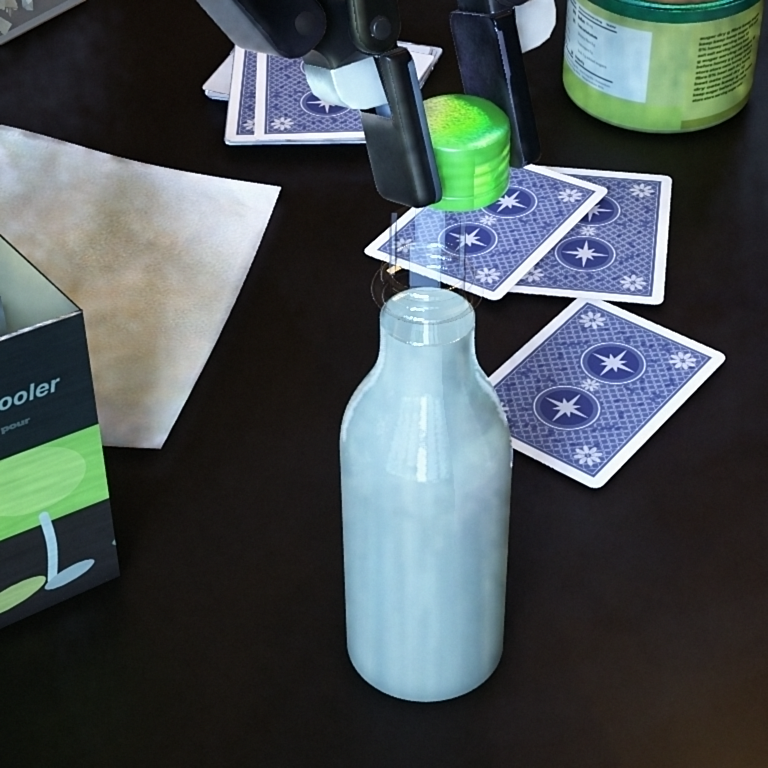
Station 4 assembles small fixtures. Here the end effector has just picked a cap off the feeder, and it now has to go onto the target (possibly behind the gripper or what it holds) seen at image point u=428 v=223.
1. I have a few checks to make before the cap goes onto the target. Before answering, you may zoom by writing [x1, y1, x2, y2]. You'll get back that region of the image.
[360, 100, 600, 340]
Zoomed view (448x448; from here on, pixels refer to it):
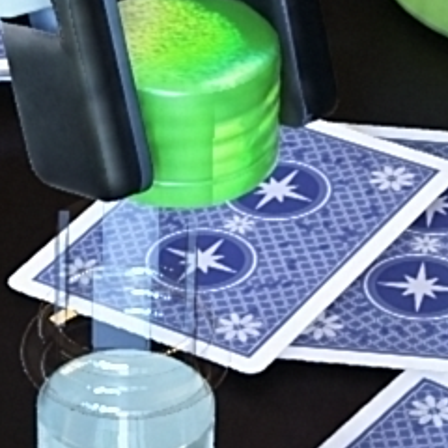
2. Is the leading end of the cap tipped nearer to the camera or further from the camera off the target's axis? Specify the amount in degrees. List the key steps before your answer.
If it were straight, the cap would be seen about 55° from end-on
It's seen about 56° from end-on
Its top leans 56 - 55 = 1° further from the camera, so its leading end points nearer to the camera
Answer: Nearer, 1°
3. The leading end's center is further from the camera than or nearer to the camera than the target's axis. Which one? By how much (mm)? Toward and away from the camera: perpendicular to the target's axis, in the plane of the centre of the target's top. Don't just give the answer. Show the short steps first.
Leading end at (179, 152), target at (127, 230)
Gap along the axis ≈ 19.0 mm
Pushed straight on, it lands at (177, 270)
Its miss has a component of 38.6 px nearer to the camera
Scale that way ≈ 4.38 px/mm
Offset = 38.6 / 4.38 = 8.8 mm
Answer: Nearer, 8.8 mm
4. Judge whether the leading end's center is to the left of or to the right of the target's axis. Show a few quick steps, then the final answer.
Leading end at (179, 152), target at (127, 230)
Gap along the axis ≈ 19.0 mm
Pushed straight on, it lands at (177, 270)
Its miss has a component of 51.1 px to the right
Scale that way ≈ 7.39 px/mm
Offset = 51.1 / 7.39 = 6.9 mm
Answer: Right
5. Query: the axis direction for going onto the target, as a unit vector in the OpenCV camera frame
[0.01, 0.75, 0.66]
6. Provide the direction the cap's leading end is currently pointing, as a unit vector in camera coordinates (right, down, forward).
[0.02, 0.76, 0.65]
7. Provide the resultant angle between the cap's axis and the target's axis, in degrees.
1°
